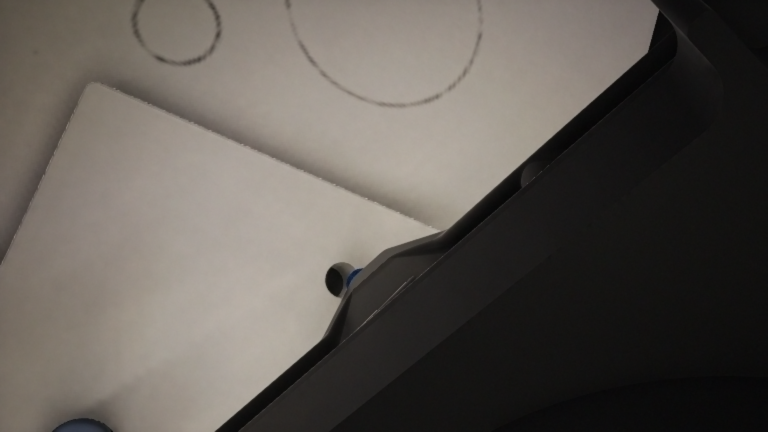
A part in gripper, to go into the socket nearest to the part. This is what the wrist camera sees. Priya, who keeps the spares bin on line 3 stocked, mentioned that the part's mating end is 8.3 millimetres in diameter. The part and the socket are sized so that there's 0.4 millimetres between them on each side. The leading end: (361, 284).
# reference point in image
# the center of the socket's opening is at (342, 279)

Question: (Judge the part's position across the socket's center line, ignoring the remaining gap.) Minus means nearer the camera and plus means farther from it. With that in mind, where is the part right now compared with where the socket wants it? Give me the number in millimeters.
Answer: +3 mm

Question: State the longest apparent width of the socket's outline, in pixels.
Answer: 35

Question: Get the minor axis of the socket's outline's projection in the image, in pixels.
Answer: 33

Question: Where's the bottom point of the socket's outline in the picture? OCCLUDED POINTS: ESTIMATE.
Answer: (346, 297)

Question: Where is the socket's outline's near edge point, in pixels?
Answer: (326, 283)

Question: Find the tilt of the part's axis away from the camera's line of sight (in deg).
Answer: 17

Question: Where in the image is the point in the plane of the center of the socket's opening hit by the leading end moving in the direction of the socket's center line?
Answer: (355, 285)

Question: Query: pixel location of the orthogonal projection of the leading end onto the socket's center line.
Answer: (348, 278)
